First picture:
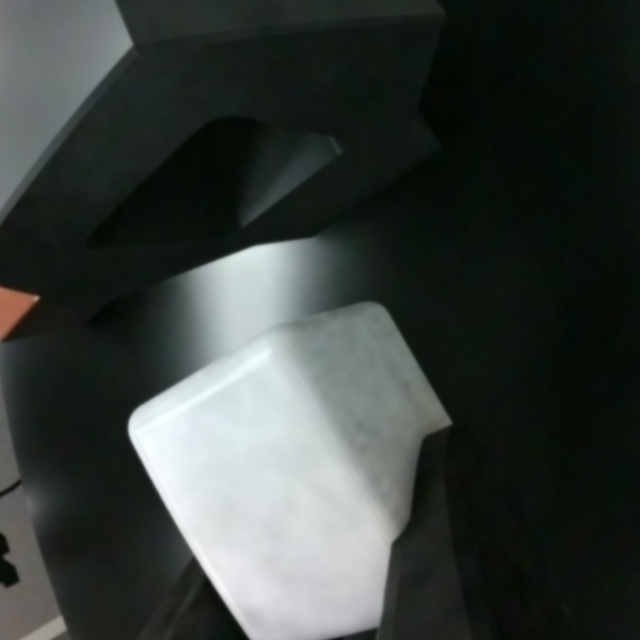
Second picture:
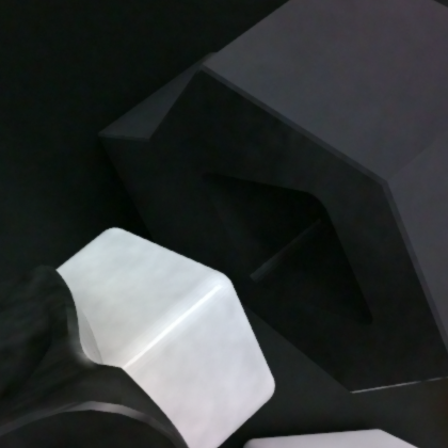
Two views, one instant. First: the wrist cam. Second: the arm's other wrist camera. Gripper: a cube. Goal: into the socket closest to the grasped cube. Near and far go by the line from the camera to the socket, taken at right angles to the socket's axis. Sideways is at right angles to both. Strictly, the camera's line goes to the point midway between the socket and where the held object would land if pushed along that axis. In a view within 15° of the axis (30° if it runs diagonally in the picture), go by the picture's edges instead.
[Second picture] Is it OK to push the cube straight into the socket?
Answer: Not yet. Roll the cube 6.5° counterclockwise, as seen from its tail end. Move the cube 2.0 mm toward the bottom of the picture and 5.6 mm to the far side. Then slide it straight in.
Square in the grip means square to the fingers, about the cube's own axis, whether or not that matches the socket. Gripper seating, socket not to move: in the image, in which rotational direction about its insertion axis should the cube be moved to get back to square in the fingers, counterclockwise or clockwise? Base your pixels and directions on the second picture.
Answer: Counterclockwise
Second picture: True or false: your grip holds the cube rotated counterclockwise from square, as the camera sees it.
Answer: False
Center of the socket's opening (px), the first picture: (225, 190)
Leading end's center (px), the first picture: (259, 351)
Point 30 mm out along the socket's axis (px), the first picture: (327, 381)
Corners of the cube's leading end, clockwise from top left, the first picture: (114, 417), (278, 317), (378, 293), (249, 370)
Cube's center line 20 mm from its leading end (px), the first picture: (333, 482)
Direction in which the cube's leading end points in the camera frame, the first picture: [-0.49, -0.85, 0.20]
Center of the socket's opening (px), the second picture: (282, 244)
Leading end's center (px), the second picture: (195, 301)
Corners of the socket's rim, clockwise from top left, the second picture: (197, 169), (320, 194), (377, 329), (252, 283)
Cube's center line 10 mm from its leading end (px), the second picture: (153, 336)
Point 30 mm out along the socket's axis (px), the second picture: (162, 343)
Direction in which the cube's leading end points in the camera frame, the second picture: [0.76, -0.59, 0.28]
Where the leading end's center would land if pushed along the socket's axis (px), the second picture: (285, 227)
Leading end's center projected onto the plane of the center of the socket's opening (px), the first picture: (187, 209)
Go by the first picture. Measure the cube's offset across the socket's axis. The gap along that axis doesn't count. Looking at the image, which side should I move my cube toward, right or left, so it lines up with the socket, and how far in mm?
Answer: Right, 6.0 mm
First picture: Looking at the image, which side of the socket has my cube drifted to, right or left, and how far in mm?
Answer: Left, 6.0 mm
